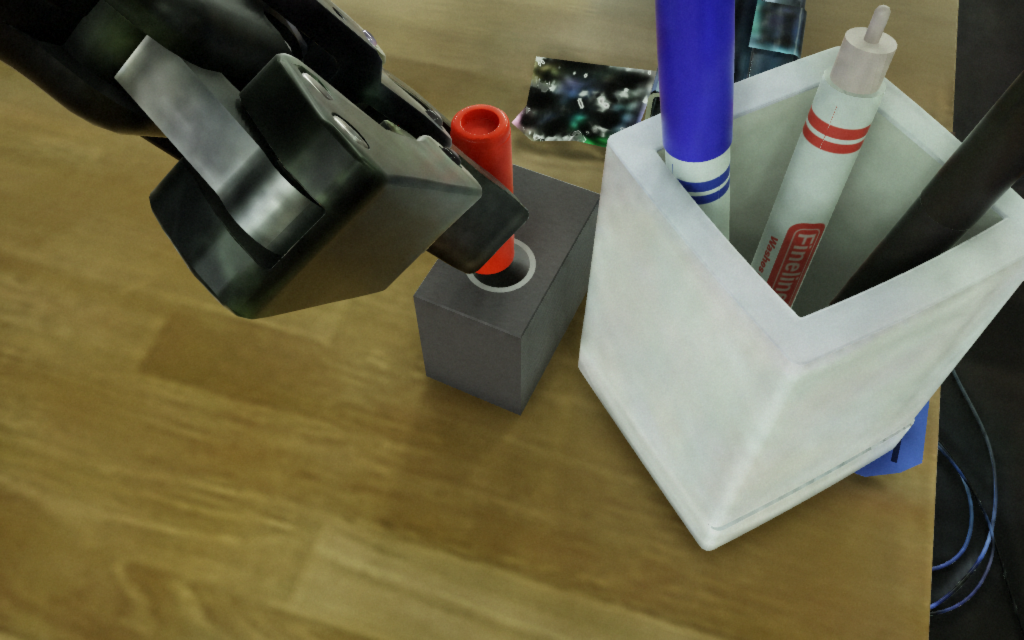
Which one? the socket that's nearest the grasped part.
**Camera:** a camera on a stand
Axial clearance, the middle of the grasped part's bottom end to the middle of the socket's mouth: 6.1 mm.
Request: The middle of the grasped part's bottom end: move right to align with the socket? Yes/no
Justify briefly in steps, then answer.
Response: Lower end at (487, 254), socket at (500, 263)
Gap along the axis ≈ 6.1 mm
Pushed straight in, it lands at (487, 268)
Its miss has a component of 12.4 px left
Scale that way ≈ 3.68 px/mm
Offset = 12.4 / 3.68 = 3.4 mm
Answer: yes
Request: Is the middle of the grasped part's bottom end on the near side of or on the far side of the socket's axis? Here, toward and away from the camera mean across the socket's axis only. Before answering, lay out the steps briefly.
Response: Lower end at (487, 254), socket at (500, 263)
Gap along the axis ≈ 6.1 mm
Pushed straight in, it lands at (487, 268)
Its miss has a component of 4.5 px to the near side
Scale that way ≈ 2.9 px/mm
Offset = 4.5 / 2.9 = 1.6 mm
Answer: near side
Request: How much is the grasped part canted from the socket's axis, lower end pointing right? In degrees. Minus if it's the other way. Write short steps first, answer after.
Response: Lower end at (487, 254)
30 mm back along its center line: (482, 170)
If it were straight, that would be at (483, 175)
The difference has a component of 0.8 px left
At about 4.2 px/mm, that's 0.8 / 4.2 = 0.2 mm
Its rear end leans asin(0.2 / 30) = 0° that way
Answer: 0
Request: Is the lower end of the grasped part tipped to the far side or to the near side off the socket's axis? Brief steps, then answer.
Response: If it were straight, the grasped part would be seen about 39° from end-on
It's seen about 42° from end-on
Its rear end leans 42 - 39 = 3° to the far side, so its lower end points to the near side
Answer: near side
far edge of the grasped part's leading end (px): (486, 234)
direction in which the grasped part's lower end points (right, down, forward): [0.01, 0.61, 0.79]
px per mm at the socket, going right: 3.7
